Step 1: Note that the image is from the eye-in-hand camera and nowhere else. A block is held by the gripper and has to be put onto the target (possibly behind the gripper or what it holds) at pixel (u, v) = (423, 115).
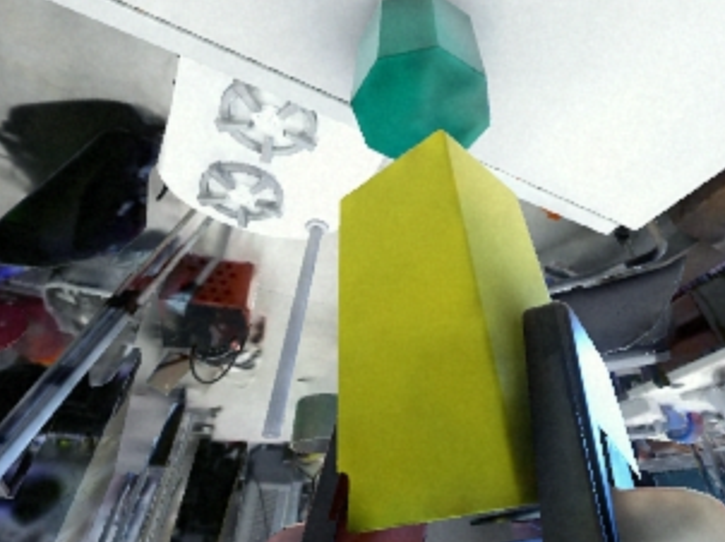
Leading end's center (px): [429, 195]
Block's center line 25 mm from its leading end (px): [446, 293]
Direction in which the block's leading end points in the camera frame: [-0.13, -0.79, 0.60]
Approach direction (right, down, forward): [-0.05, -0.73, 0.68]
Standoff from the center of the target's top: 29.6 mm
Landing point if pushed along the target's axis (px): [424, 120]
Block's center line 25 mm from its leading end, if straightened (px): [436, 288]
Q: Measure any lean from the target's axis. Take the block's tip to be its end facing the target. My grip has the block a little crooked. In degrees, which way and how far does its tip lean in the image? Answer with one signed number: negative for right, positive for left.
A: 4.3°
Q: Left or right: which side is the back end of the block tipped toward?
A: Right
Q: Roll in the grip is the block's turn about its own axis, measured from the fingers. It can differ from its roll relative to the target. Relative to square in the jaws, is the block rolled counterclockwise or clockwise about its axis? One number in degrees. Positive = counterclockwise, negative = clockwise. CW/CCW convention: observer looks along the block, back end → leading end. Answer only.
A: 6.4
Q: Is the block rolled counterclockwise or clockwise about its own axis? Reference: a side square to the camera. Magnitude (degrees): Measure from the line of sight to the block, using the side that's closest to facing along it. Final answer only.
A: 33.4° counterclockwise
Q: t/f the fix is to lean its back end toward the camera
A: true
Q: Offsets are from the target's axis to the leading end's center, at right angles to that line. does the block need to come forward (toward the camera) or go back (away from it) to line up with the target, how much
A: forward, 1.8 mm
